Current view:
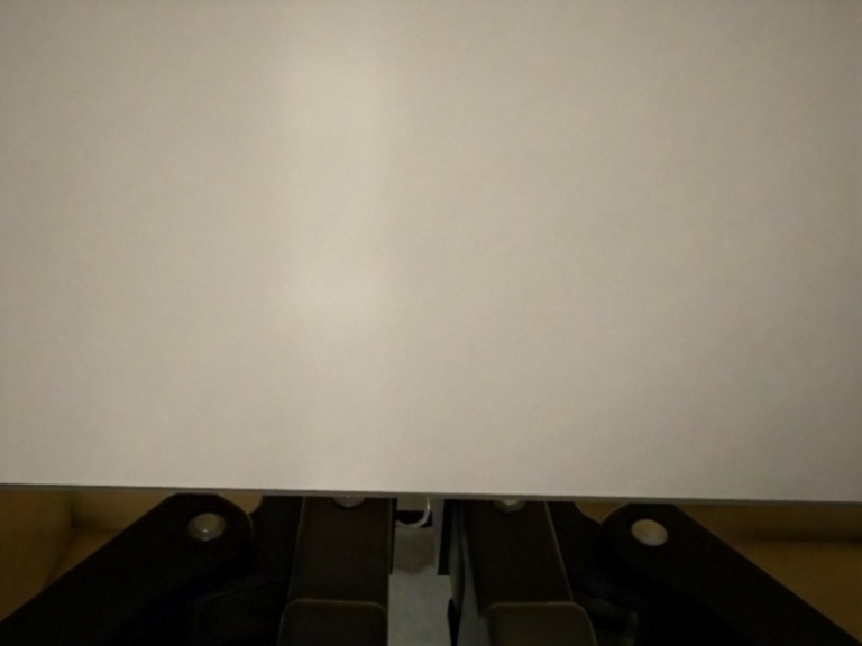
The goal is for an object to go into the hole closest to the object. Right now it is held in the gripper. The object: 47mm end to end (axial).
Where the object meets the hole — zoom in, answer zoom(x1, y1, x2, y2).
zoom(320, 460, 460, 600)
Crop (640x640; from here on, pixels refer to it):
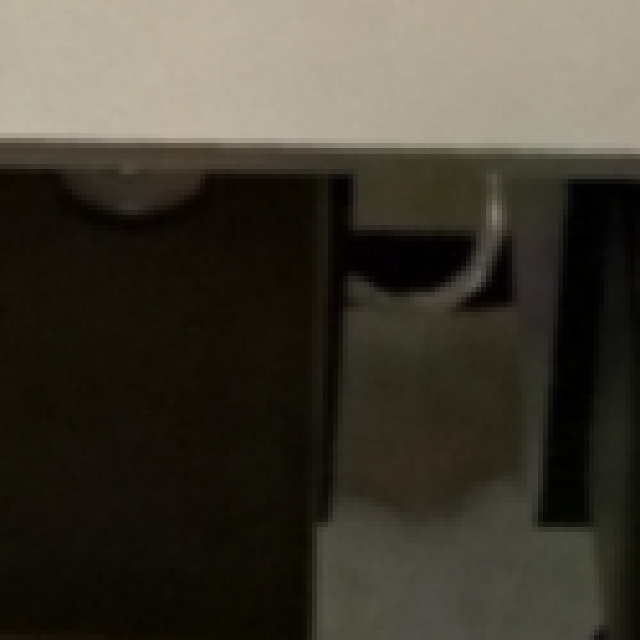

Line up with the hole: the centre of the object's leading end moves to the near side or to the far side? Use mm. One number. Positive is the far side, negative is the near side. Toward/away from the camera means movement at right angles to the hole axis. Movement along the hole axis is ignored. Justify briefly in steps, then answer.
Leading end at (384, 316), hole at (385, 269)
Gap along the axis ≈ 0.5 mm
Pushed straight in, it lands at (384, 326)
Its miss has a component of 57.1 px to the near side
Scale that way ≈ 13.49 px/mm
Offset = 57.1 / 13.49 = 4.2 mm
So: 4.2

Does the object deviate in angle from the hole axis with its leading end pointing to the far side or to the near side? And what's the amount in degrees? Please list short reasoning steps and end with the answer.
Leading end at (384, 316)
10 mm back along its center line: (399, 95)
If it were straight, that would be at (399, 110)
The difference has a component of 16.9 px to the far side
At about 12.85 px/mm, that's 16.9 / 12.85 = 1.3 mm
Its back end leans asin(1.3 / 10) = 7° that way, so its leading end points to the near side
So: 7° to the near side

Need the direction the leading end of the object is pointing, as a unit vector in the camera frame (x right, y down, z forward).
[-0.07, 0.97, 0.24]

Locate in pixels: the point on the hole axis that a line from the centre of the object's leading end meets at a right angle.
(386, 259)
